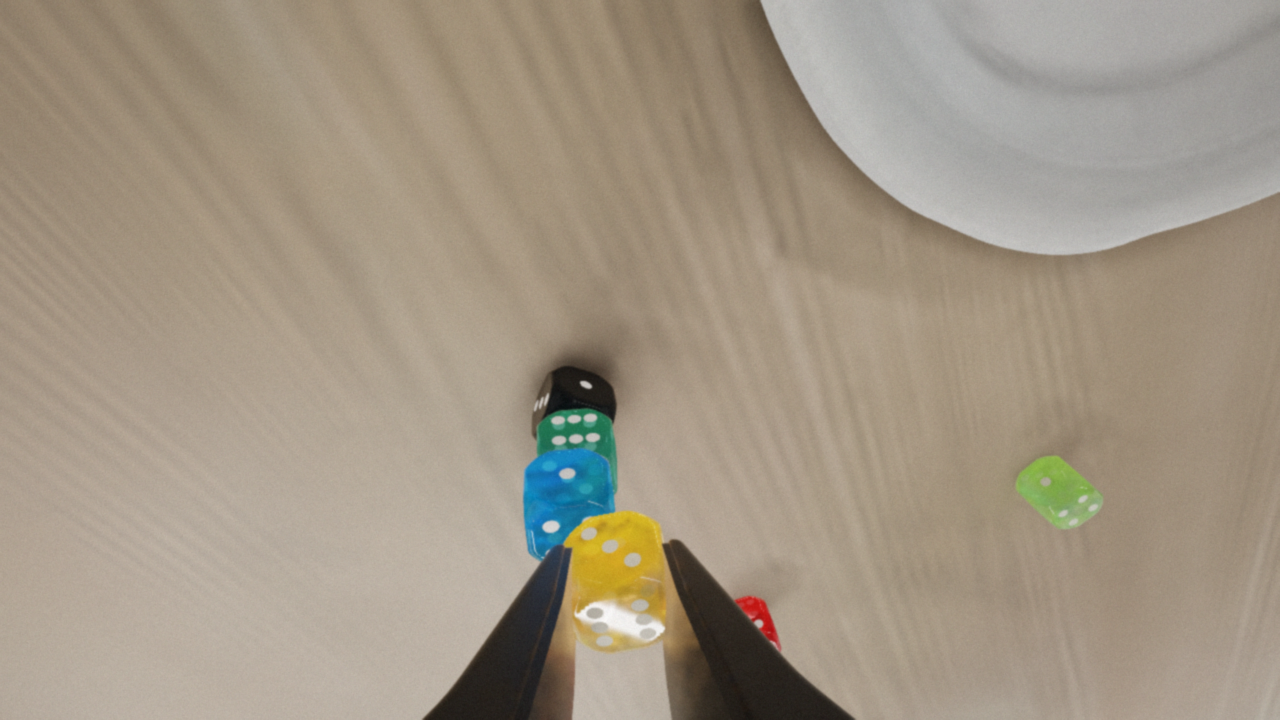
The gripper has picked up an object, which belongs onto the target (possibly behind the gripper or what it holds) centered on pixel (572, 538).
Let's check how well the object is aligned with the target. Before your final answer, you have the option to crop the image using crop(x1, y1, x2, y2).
crop(450, 390, 780, 720)
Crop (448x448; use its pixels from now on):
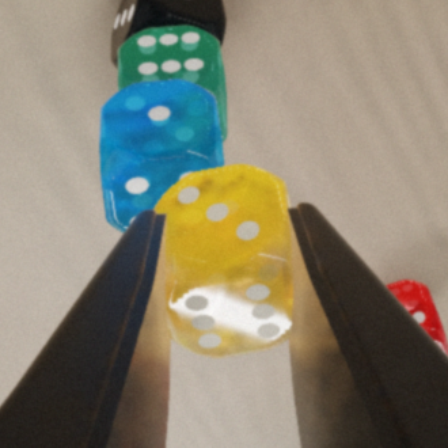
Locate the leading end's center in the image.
(228, 206)
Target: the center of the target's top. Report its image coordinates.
(165, 201)
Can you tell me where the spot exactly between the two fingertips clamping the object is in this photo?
(219, 233)
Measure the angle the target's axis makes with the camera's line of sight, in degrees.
47.2 degrees
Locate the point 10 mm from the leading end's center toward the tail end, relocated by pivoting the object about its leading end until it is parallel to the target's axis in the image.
(240, 282)
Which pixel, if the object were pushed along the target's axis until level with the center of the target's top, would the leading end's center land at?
(226, 192)
